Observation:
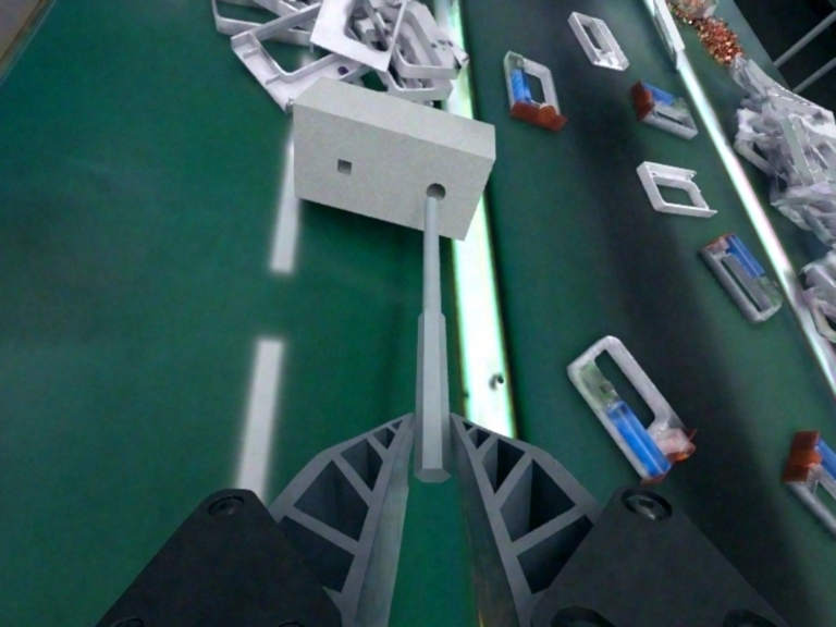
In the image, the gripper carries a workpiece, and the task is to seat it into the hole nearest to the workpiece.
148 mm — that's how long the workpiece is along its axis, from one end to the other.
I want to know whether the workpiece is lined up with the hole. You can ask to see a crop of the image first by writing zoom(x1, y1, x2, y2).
zoom(360, 130, 490, 260)
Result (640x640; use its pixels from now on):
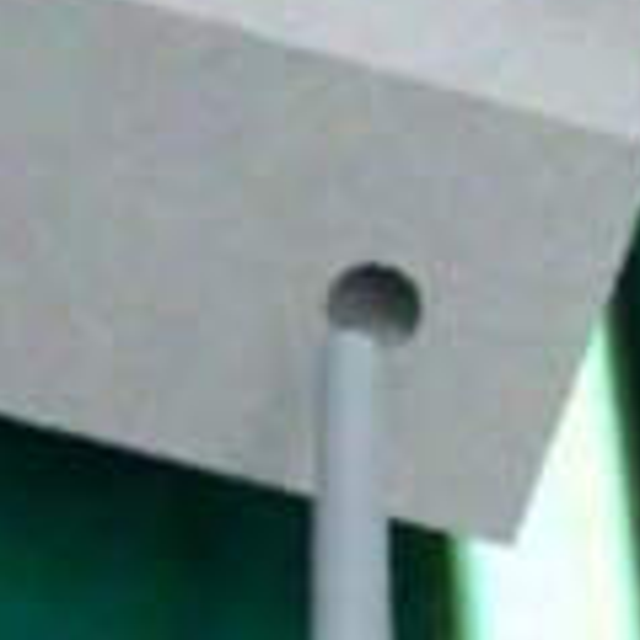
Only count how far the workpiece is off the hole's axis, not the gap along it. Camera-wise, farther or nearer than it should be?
Nearer
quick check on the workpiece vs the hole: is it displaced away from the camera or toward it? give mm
toward the camera, 9.0 mm
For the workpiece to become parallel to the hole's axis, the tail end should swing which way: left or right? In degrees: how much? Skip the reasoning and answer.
6 deg left
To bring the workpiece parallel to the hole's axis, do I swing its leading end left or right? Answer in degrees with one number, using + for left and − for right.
-6
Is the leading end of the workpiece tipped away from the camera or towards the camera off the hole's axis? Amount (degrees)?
2 deg away
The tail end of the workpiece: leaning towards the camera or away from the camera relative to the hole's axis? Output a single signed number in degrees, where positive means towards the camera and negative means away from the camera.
2
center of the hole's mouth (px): (374,308)
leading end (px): (349,359)
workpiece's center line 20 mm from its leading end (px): (349,453)
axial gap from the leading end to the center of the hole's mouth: 29.4 mm
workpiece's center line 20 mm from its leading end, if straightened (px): (328,455)
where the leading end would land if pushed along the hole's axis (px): (374,238)
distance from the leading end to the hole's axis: 9.1 mm
